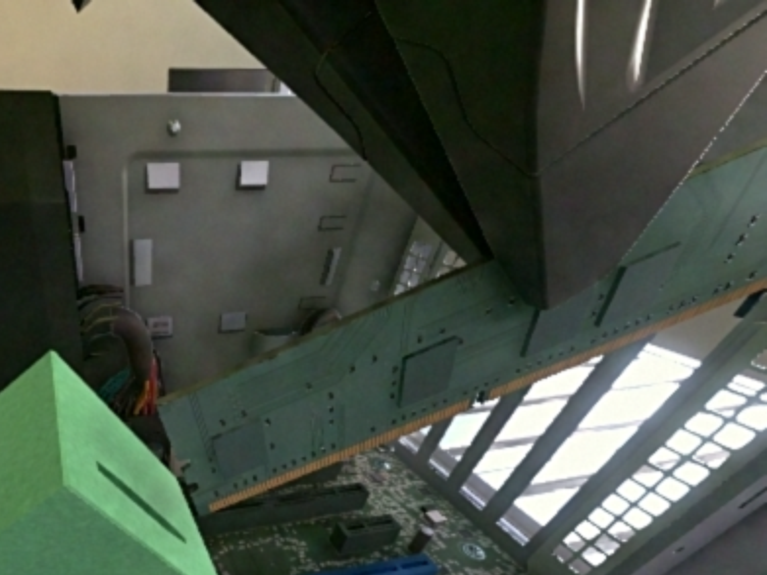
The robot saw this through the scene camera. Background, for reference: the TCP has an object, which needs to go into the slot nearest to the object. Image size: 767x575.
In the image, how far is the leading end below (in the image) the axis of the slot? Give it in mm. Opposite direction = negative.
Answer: -3.1

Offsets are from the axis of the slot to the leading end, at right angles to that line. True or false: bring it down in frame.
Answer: True

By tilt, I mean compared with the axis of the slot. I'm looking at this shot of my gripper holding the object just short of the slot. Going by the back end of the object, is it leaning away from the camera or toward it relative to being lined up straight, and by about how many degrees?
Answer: Away from the camera, 11.1°

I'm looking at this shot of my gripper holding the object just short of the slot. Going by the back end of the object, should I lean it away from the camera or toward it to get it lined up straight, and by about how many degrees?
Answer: Toward the camera, 11.1°

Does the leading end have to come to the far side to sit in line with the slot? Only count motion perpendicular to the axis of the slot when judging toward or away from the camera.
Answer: Yes

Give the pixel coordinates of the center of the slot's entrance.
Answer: (147,508)

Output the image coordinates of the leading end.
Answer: (179,467)

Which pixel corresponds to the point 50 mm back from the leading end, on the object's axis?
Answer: (435,360)

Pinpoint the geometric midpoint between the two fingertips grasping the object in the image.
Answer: (543,290)

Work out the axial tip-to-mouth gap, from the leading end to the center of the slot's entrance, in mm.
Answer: 10.6 mm

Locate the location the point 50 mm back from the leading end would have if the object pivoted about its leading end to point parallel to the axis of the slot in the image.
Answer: (438,292)

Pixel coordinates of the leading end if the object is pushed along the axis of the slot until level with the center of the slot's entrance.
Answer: (135,497)

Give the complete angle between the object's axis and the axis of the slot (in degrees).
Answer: 15.8°
